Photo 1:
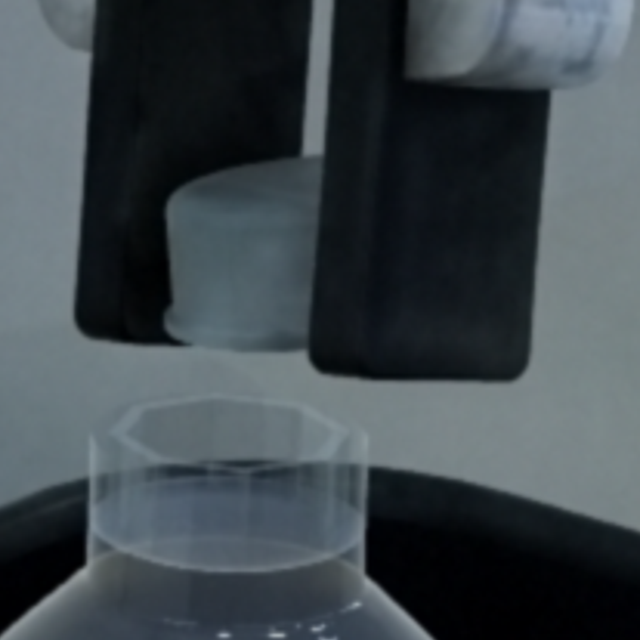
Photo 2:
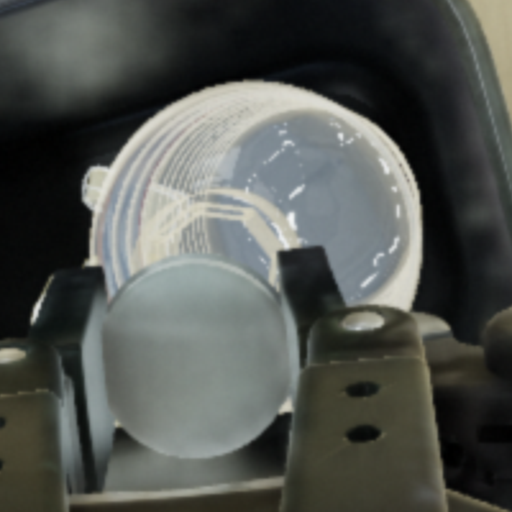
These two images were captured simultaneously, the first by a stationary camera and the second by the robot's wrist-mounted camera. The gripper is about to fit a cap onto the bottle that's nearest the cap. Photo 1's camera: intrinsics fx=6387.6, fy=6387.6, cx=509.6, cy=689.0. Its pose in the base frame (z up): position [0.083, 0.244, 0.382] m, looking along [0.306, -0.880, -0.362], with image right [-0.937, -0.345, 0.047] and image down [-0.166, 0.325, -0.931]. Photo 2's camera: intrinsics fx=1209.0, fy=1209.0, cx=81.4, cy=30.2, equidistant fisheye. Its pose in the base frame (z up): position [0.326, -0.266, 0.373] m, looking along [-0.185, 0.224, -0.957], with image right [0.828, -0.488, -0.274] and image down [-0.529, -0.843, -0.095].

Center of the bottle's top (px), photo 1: (229, 432)
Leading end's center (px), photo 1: (324, 313)
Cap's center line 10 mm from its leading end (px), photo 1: (314, 207)
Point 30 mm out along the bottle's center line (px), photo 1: (240, 114)
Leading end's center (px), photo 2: (196, 352)
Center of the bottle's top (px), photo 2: (210, 275)
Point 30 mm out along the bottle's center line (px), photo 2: (170, 299)
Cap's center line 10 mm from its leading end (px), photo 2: (194, 361)
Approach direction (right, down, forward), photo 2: [0.27, 0.10, 0.96]
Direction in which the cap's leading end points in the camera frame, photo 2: [0.12, 0.15, 0.98]
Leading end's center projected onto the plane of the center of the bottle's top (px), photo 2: (208, 342)
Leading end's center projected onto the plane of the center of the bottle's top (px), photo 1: (320, 413)
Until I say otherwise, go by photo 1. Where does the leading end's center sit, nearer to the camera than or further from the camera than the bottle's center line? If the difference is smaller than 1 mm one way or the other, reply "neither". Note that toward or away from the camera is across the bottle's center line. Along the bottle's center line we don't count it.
Further
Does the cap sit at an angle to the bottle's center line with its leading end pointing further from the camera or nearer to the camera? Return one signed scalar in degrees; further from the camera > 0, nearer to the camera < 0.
-5
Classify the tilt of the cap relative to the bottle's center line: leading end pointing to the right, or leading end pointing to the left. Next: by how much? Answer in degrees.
Right, 8°
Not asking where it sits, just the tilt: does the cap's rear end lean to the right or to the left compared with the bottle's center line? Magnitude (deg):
Left, 8°
